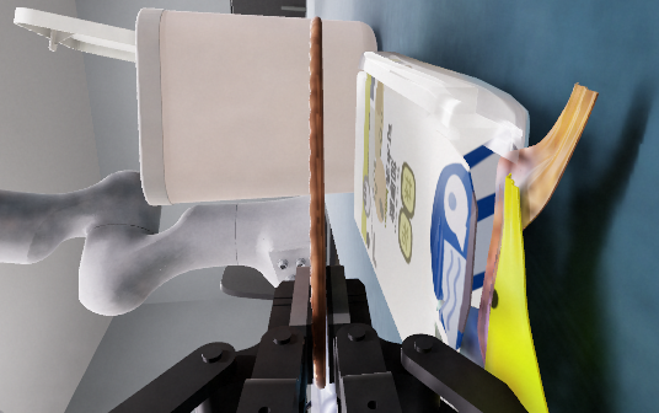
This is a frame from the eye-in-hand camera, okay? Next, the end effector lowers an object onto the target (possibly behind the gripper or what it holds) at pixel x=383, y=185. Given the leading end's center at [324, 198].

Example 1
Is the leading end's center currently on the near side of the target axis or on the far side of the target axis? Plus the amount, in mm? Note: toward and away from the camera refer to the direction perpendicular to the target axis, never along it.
Unclear from this view: probably between 3.0 mm to the far side and 14.0 mm to the far side. A closer look or another angle would help.
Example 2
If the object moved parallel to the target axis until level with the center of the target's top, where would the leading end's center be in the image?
[380, 197]
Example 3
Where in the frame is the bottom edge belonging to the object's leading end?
[326, 378]
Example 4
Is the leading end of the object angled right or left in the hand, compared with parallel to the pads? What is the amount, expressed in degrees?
Can't tell exactly from this view: probably between 75.0° right and 105.0° right. A closer look or another angle would help.
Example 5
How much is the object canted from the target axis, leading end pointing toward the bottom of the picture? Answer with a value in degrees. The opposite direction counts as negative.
0.8
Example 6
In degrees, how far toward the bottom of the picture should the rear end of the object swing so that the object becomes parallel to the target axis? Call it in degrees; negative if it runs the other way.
0.8
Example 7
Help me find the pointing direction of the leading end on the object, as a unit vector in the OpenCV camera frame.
[1.00, -0.01, 0.09]
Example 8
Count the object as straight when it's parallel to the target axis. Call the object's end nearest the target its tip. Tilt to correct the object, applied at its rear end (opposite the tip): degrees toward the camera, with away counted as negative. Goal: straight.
5.5°
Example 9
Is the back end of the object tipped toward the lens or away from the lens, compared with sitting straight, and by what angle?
Away from the lens, 5.5°
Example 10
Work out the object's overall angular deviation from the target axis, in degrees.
5.5
